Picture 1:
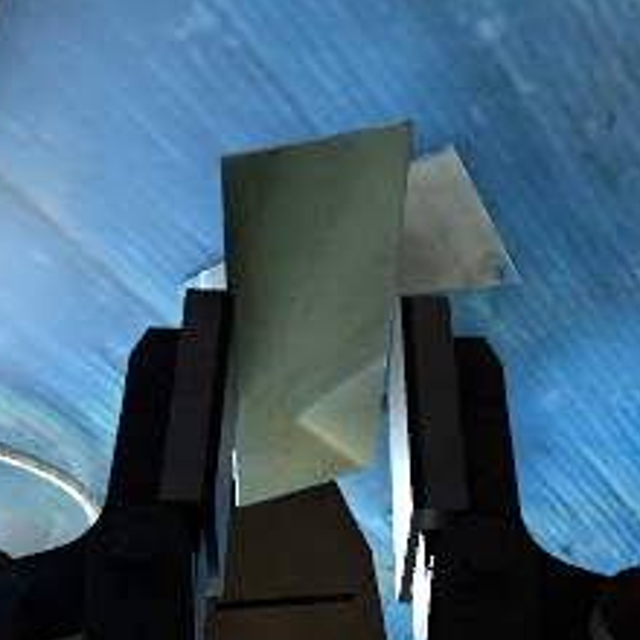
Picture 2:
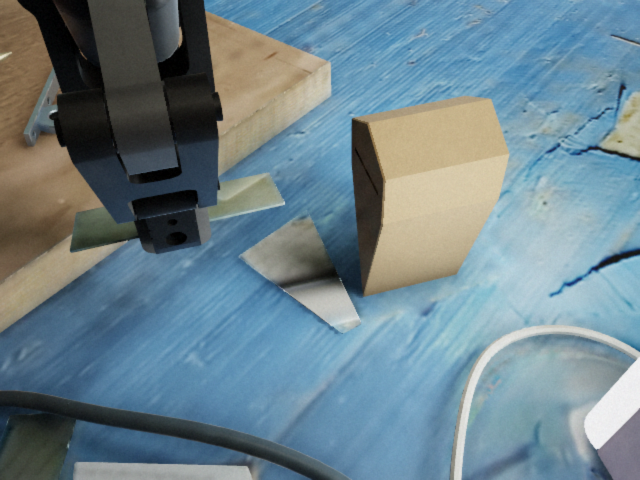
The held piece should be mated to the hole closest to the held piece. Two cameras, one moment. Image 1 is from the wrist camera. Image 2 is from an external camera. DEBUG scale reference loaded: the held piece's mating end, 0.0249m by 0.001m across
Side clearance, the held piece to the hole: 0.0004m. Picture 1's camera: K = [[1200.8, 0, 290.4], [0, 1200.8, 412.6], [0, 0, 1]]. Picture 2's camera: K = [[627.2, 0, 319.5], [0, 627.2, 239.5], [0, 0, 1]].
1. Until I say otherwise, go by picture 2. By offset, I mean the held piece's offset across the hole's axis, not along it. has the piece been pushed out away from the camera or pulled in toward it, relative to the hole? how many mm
pushed out away from the camera, 3.6 mm
